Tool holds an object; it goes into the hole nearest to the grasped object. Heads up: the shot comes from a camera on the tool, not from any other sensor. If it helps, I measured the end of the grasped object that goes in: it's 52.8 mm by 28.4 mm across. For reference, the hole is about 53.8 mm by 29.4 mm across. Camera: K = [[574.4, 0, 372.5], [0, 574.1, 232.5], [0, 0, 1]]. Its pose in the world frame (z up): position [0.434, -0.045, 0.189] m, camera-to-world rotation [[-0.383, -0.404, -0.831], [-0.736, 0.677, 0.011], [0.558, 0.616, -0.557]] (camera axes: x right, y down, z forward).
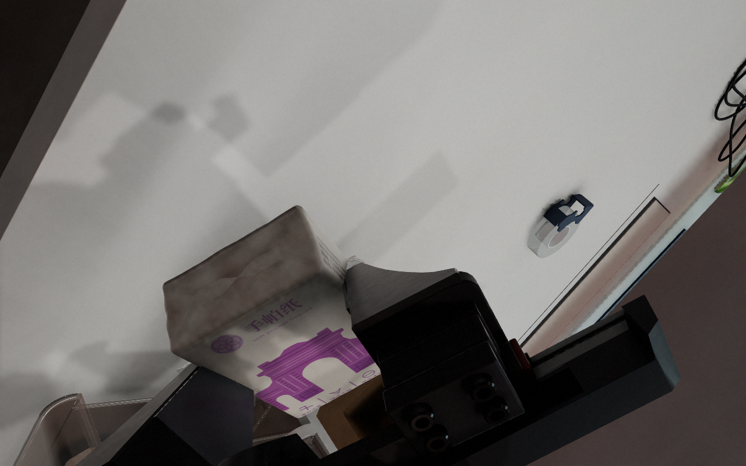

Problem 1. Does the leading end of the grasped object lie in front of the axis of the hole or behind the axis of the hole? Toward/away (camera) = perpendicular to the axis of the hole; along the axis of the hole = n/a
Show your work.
Leading end at (344, 361), hole at (394, 399)
Gap along the axis ≈ 77.0 mm
Pushed straight in, it lands at (408, 394)
Its miss has a component of 10.1 px toward the viewer
Scale that way ≈ 1.83 px/mm
Offset = 10.1 / 1.83 = 5.5 mm
Answer: in front

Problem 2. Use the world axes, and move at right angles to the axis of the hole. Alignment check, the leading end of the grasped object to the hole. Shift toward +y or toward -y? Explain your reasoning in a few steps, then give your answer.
Move toward the bottom of the picture ≈ 5.3 mm, along [0.00, 0.90, 0.43]
Move away from the viewer ≈ 5.5 mm, along [0.00, 0.43, -0.90]
y: 5.3 × 0.9 + 5.5 × 0.43 = 7.1 mm
Answer: +y

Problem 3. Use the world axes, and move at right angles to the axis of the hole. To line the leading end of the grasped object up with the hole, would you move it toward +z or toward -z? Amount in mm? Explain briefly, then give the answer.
Move toward the bottom of the picture ≈ 5.3 mm, along [0.00, 0.90, 0.43]
Move away from the viewer ≈ 5.5 mm, along [0.00, 0.43, -0.90]
z: 5.3 × 0.43 + 5.5 × -0.9 = -2.7 mm
Answer: 2.7 mm -z

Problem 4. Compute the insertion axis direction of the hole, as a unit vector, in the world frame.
[-1.00, 0.00, 0.00]

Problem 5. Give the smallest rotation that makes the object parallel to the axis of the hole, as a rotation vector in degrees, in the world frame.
[0, -6, 4]

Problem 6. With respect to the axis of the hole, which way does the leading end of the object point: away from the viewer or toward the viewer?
toward

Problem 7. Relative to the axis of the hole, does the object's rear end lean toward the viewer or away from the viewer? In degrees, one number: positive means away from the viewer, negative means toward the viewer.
3

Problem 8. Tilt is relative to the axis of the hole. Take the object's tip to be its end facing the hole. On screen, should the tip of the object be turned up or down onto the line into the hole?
up

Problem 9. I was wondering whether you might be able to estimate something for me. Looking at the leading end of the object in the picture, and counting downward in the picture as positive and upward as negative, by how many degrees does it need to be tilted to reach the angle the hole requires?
-6°

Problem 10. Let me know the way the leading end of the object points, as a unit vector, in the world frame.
[-0.99, 0.06, 0.10]

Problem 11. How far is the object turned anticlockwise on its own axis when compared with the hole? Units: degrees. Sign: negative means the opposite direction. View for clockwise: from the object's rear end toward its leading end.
-14

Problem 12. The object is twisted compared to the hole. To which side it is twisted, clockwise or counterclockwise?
Clockwise

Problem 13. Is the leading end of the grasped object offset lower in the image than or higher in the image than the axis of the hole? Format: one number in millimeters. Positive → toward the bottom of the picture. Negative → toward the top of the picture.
-5.3

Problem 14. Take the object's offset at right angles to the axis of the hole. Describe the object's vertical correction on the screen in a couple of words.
Move it down

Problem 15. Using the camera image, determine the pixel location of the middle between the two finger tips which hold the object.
(293, 307)

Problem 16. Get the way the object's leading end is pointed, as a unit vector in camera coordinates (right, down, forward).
[0.39, 0.50, 0.77]

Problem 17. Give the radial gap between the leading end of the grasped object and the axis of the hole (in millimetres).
7.6
